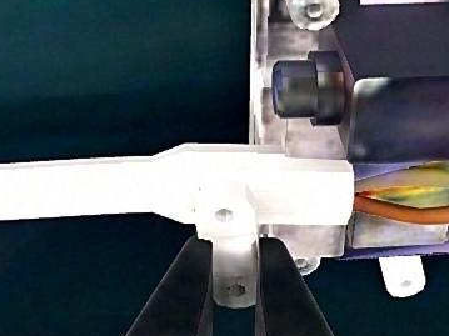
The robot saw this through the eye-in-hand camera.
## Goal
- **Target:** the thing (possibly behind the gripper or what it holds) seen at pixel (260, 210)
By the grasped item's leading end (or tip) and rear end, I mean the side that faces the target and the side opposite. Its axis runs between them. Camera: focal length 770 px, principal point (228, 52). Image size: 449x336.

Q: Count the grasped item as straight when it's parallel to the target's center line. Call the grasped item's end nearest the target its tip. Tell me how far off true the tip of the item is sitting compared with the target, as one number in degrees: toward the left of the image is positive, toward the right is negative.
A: -6°

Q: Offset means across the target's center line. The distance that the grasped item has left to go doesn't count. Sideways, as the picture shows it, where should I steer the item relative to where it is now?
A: Further right

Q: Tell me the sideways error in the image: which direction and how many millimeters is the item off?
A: Left, 4.6 mm

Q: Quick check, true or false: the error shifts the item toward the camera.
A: True
